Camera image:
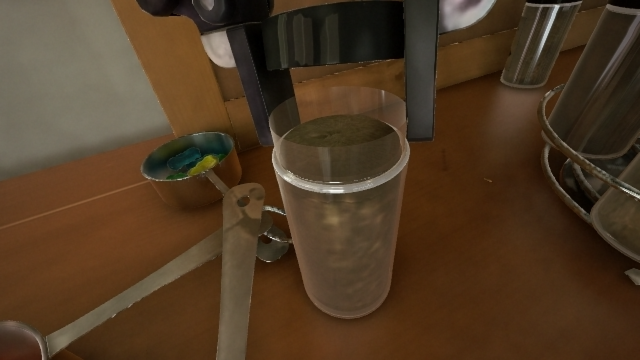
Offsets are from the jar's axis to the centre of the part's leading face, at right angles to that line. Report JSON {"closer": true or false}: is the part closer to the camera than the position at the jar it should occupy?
{"closer": false}

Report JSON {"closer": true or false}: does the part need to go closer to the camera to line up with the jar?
{"closer": true}

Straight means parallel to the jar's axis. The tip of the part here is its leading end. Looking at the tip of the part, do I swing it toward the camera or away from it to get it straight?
Away

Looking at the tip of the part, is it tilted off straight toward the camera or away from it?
Toward

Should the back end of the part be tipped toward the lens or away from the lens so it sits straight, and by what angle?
Toward the lens, 15°

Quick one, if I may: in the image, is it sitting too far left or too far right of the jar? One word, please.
right

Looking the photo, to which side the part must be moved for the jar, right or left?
Left

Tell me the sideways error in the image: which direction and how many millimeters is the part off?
Right, 1 mm
